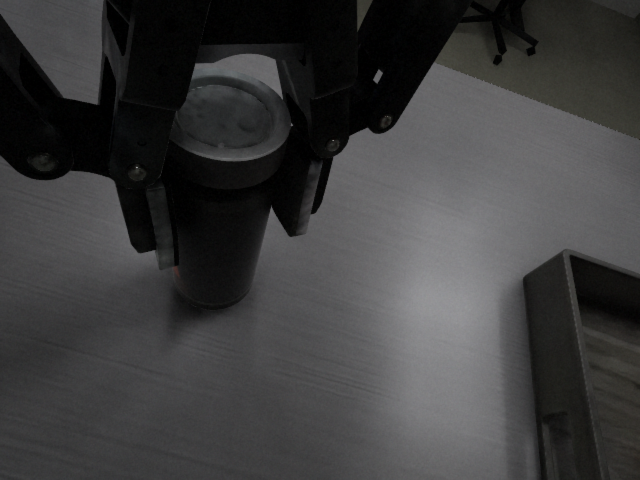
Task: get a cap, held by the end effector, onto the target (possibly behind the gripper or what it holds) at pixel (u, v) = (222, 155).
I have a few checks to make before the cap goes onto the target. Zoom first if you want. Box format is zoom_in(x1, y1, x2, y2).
zoom_in(90, 60, 300, 270)
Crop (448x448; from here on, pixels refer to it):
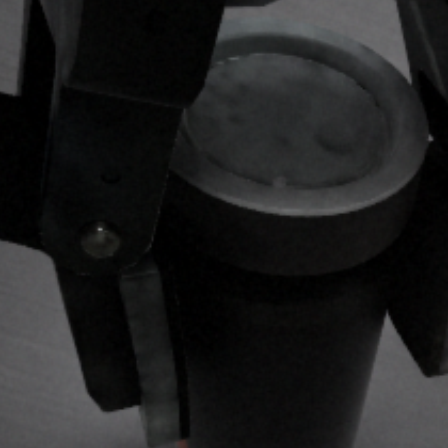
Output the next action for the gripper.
It's lined up and straight, so guide it straight on.
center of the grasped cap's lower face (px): x=284, y=174
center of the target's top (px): x=281, y=204
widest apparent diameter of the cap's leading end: 273 px
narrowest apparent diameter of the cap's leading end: 185 px
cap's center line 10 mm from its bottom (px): x=288, y=122
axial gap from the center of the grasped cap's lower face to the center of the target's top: 6.4 mm
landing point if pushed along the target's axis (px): x=282, y=203
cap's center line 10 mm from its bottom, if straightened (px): x=287, y=123
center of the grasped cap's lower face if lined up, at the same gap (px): x=283, y=175
